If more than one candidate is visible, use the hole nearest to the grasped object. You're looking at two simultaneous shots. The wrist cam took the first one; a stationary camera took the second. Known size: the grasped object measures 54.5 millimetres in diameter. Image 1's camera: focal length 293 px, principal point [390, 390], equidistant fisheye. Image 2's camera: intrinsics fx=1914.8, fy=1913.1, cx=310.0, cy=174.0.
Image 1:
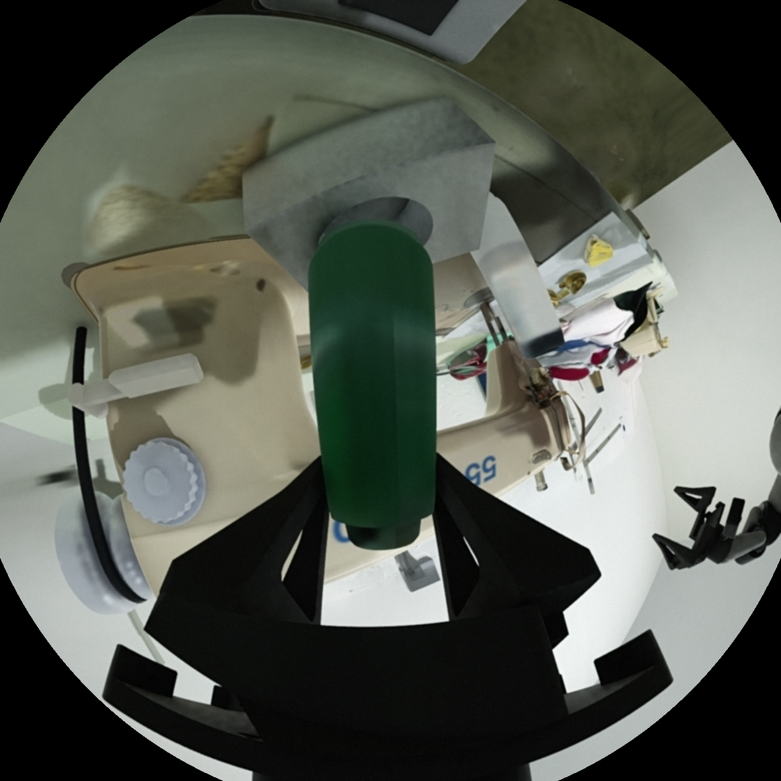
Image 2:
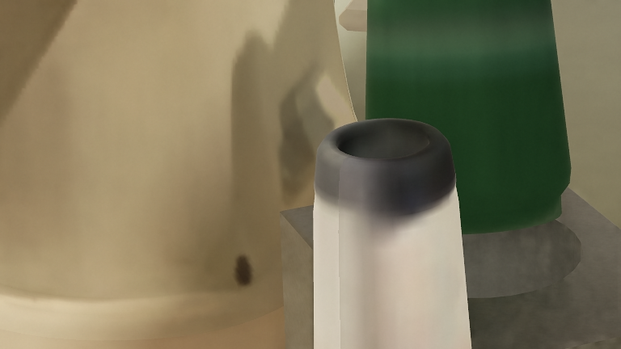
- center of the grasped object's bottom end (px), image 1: [369, 255]
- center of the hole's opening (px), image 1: [376, 241]
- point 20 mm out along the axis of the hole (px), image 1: [390, 274]
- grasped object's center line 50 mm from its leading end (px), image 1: [374, 358]
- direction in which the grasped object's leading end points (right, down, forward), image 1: [-0.06, -0.98, 0.18]
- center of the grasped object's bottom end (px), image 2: [469, 216]
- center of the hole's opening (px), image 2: [474, 248]
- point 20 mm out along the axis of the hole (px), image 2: [474, 179]
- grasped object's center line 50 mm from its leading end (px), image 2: [459, 29]
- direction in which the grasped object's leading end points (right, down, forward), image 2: [0.06, 0.99, 0.16]
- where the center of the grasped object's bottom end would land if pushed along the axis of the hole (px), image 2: [469, 239]
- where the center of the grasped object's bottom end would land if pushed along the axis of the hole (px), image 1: [365, 244]
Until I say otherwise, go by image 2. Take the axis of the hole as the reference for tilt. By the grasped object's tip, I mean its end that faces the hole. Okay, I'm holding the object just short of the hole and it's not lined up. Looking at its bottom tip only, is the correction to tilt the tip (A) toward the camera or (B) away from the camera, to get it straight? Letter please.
B
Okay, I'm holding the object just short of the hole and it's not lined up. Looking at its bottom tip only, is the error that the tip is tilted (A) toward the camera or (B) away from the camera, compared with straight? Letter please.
A
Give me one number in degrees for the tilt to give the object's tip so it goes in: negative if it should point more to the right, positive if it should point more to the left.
+3°
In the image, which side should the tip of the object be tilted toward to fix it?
Left
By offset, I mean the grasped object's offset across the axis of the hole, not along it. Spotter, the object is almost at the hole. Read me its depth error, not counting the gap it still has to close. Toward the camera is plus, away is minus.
-5.2 mm
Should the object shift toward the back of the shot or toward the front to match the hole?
Toward the front
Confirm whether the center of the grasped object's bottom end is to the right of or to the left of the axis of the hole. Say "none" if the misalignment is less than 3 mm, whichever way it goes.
none
